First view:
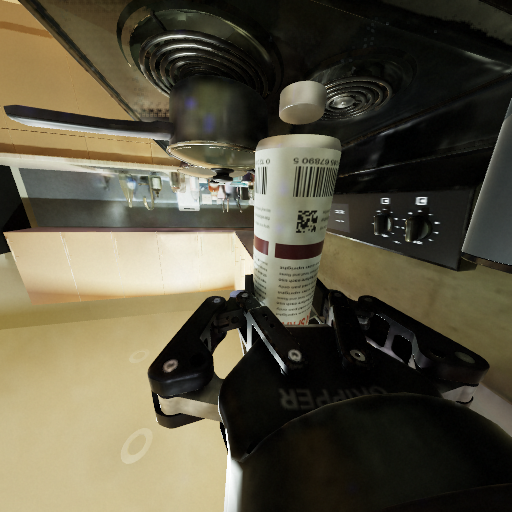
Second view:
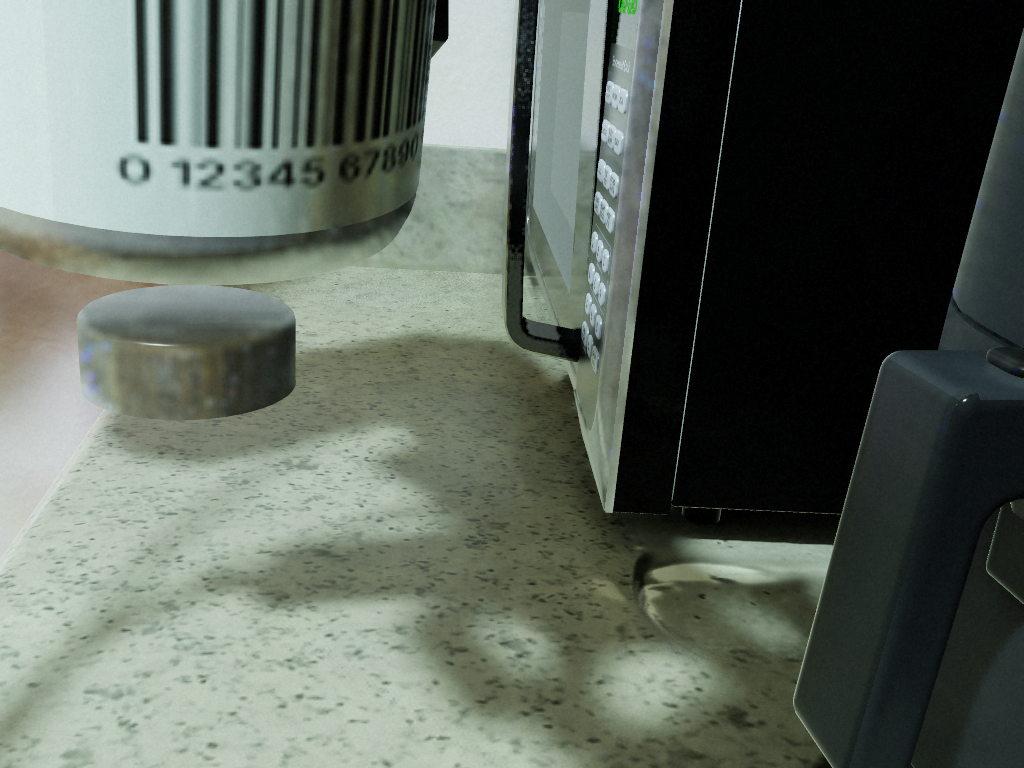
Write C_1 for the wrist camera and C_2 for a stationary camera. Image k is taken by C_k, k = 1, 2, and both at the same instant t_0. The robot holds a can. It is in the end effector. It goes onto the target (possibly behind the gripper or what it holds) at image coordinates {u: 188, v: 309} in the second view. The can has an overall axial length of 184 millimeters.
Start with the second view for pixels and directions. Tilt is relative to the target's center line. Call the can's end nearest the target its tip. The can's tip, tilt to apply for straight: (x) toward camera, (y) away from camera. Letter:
x

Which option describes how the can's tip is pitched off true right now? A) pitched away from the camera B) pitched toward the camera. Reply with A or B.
A

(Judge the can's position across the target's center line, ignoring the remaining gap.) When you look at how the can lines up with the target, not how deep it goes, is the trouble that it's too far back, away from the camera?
No

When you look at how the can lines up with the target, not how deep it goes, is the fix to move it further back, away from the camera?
Yes
